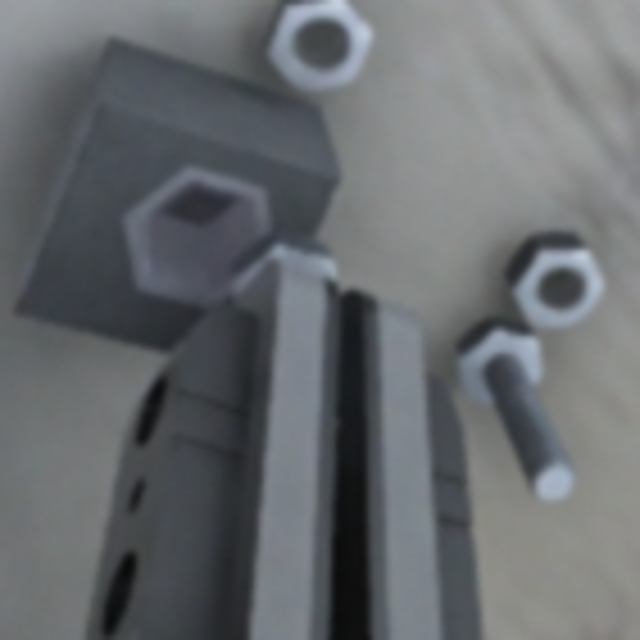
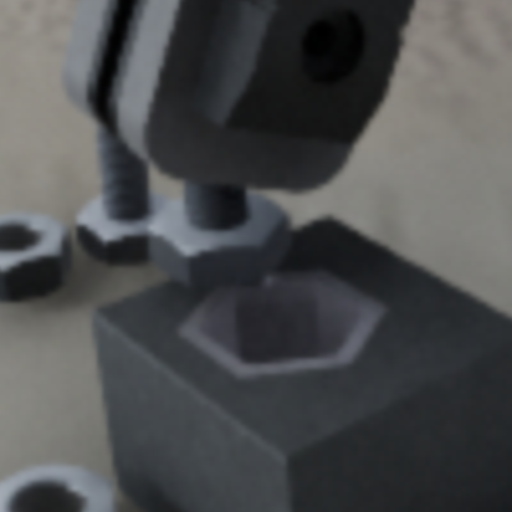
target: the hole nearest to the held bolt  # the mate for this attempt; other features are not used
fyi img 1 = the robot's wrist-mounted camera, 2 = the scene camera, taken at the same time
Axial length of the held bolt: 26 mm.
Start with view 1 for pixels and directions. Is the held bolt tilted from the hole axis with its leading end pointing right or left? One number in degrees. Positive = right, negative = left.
-1
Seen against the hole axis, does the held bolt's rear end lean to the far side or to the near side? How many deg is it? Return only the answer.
Far side, 1°
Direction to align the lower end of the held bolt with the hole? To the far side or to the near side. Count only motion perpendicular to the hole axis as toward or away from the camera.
Near side
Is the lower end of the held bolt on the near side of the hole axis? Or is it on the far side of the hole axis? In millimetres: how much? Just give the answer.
Far side, 5.6 mm
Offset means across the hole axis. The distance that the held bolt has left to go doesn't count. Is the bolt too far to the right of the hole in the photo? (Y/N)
Y
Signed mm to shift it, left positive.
8.7 mm
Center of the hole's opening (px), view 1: (200, 239)
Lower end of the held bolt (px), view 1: (281, 276)
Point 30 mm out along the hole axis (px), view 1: (212, 413)
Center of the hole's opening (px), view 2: (282, 320)
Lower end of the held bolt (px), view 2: (221, 257)
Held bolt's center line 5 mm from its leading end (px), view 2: (217, 209)
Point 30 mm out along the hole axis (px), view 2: (263, 5)
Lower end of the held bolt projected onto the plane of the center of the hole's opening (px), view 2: (223, 273)
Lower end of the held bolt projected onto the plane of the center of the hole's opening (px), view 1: (280, 268)
